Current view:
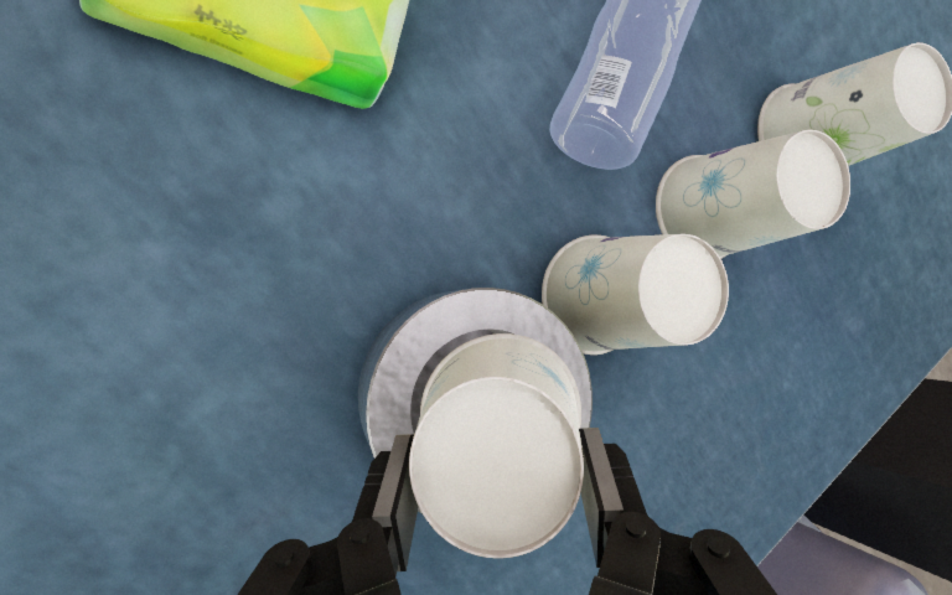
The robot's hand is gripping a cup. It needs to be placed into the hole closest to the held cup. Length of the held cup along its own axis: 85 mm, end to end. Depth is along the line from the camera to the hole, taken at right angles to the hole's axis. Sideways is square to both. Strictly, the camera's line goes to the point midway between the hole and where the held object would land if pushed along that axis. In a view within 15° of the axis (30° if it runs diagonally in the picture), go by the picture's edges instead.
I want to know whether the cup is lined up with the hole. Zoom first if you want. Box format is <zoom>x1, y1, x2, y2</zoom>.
<zoom>260, 125, 730, 595</zoom>
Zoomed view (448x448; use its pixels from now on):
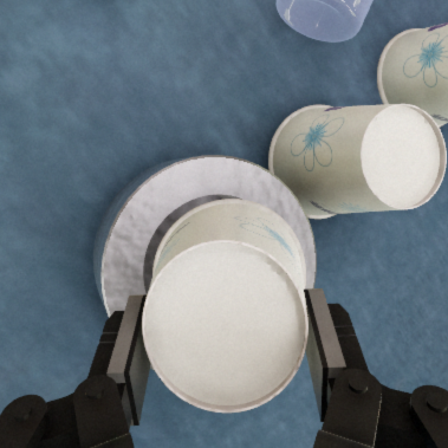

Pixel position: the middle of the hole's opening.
(216, 268)

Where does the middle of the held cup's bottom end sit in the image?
(230, 277)

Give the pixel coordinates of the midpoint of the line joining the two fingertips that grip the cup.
(226, 316)

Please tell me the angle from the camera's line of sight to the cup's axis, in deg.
10 degrees

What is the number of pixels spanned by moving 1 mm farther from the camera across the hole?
1.8

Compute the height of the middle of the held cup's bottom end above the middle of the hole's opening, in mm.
18 mm

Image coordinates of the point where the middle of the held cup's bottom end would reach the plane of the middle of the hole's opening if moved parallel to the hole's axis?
(219, 270)

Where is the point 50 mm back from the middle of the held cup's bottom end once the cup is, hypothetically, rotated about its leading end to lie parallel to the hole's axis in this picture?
(275, 302)

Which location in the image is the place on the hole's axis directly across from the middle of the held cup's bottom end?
(228, 274)

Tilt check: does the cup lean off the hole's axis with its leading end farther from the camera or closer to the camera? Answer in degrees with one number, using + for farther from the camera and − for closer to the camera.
19

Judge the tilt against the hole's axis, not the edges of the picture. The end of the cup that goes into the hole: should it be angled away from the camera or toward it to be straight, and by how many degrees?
Toward the camera, 19°

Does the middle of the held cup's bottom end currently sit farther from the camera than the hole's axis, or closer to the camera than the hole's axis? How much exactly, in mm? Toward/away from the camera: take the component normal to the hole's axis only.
farther, 2 mm
